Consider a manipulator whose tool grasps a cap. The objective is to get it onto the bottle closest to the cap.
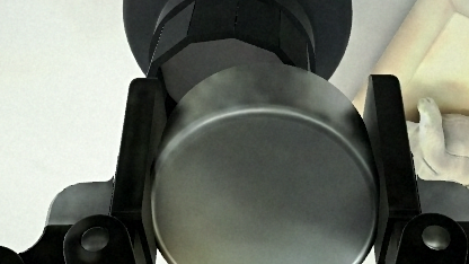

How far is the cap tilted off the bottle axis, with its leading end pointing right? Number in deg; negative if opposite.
1.4
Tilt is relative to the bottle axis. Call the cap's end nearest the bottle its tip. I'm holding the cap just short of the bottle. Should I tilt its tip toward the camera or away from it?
Toward the camera.
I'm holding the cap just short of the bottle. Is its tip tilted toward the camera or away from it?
Away from the camera.
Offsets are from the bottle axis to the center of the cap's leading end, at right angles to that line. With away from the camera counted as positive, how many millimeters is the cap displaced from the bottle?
4.1 mm
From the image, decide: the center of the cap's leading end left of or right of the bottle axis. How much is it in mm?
Right, 10.3 mm
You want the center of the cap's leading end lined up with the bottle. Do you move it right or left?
Left
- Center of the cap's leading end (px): (265, 162)
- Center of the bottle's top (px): (226, 110)
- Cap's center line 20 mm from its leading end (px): (262, 205)
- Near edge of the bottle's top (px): (230, 30)
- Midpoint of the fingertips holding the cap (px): (263, 92)
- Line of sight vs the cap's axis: 27.3°
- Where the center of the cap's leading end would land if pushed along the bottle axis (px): (266, 126)
